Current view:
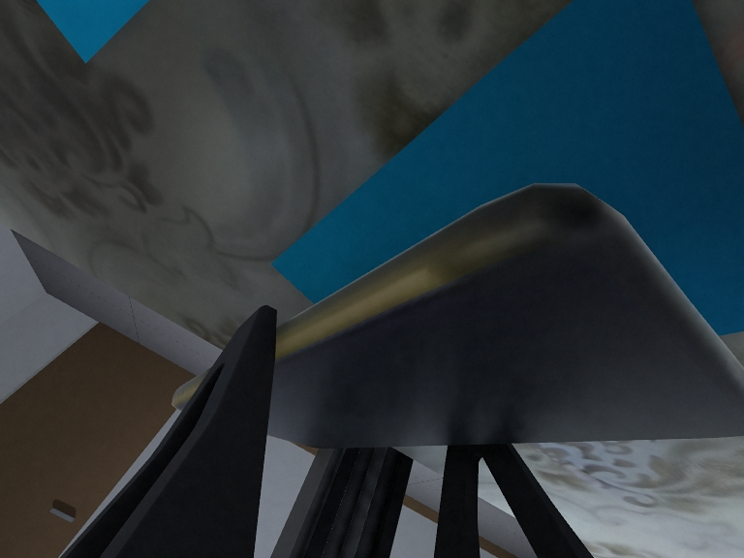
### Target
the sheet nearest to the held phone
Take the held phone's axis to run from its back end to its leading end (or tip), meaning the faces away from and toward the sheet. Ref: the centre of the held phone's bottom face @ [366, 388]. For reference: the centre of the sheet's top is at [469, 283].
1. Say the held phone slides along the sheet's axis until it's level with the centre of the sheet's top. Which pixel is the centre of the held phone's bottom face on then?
[403, 295]

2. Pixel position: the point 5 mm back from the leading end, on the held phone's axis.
[364, 404]

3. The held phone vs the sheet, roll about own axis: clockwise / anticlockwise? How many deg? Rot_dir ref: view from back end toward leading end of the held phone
Anticlockwise, 1 deg

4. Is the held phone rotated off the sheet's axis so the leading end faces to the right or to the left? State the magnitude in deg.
Left, 12 deg

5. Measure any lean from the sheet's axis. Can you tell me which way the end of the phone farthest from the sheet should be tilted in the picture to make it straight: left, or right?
Left

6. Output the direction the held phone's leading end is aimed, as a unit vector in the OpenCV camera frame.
[0.14, -0.80, 0.58]

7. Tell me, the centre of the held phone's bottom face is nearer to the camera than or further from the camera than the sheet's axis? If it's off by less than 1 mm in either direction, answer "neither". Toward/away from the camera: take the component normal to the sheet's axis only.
Further

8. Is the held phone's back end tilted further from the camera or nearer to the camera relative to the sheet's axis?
Further

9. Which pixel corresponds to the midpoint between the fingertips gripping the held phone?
[384, 372]
